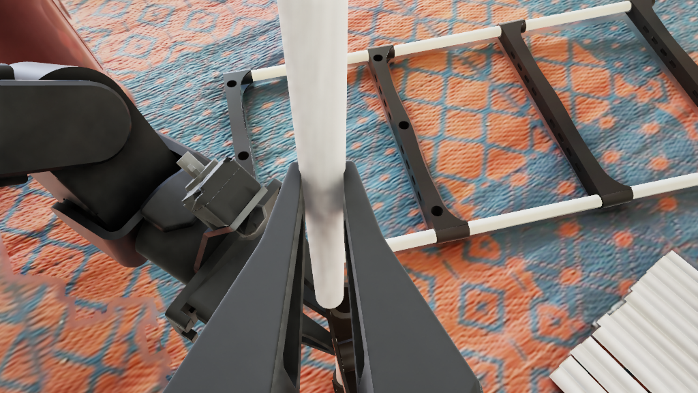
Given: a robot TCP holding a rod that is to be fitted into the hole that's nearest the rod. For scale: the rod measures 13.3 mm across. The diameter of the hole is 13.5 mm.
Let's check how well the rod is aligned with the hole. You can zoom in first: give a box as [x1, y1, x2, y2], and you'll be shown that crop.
[270, 250, 370, 350]
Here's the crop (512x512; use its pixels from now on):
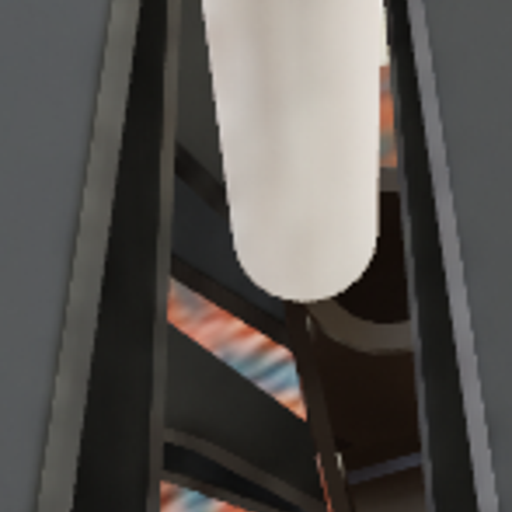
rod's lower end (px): (305, 231)
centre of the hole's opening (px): (386, 257)
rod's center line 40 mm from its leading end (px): (295, 56)
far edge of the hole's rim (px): (384, 191)
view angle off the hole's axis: 20.1 degrees
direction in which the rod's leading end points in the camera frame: [-0.01, 0.52, 0.85]
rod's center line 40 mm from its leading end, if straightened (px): (292, 50)
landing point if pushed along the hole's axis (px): (308, 279)
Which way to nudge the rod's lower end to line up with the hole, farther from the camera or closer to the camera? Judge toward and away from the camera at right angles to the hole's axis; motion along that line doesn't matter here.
farther
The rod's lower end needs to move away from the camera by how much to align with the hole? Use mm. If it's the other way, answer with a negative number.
2.0
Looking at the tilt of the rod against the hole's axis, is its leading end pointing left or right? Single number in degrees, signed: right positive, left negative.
-0.3
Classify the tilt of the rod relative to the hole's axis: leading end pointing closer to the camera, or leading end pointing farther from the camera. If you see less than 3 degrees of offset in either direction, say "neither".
neither
